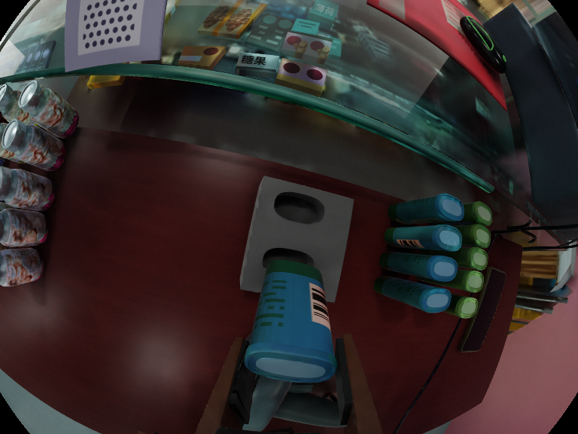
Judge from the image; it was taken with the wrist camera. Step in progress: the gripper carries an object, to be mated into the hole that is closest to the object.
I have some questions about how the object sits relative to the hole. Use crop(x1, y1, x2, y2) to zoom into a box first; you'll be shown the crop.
crop(220, 180, 440, 400)
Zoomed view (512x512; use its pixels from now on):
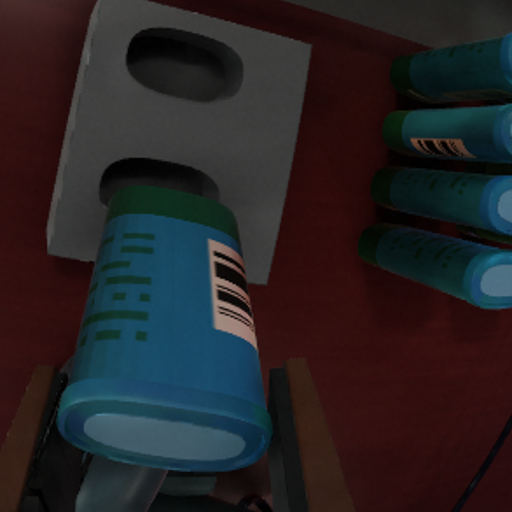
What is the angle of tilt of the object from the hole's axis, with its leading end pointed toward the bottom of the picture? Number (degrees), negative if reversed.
-22
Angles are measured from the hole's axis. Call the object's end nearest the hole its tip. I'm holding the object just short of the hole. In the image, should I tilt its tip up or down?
Down
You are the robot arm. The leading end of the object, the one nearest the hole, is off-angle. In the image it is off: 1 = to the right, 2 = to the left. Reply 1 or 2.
1
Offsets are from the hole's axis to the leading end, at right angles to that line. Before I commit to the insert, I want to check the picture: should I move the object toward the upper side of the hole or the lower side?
Move it toward the upper side in the picture.
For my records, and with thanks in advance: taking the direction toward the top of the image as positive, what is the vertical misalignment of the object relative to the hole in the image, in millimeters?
-5.9 mm
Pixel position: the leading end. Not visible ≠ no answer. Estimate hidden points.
[172, 220]
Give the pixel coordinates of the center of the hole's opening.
[160, 194]
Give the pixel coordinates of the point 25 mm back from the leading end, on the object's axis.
[170, 272]
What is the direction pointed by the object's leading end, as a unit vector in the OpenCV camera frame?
[0.03, -0.31, 0.95]
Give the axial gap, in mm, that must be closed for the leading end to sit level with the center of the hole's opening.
Can't tell exactly when looking along the axis: about 3 to 21 mm. A look from the side would settle it.
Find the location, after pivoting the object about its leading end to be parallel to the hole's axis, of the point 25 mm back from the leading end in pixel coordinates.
[195, 238]
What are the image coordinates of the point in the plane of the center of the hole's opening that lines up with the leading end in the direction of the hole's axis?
[161, 212]
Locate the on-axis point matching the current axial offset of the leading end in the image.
[171, 201]
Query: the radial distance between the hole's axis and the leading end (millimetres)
5.9
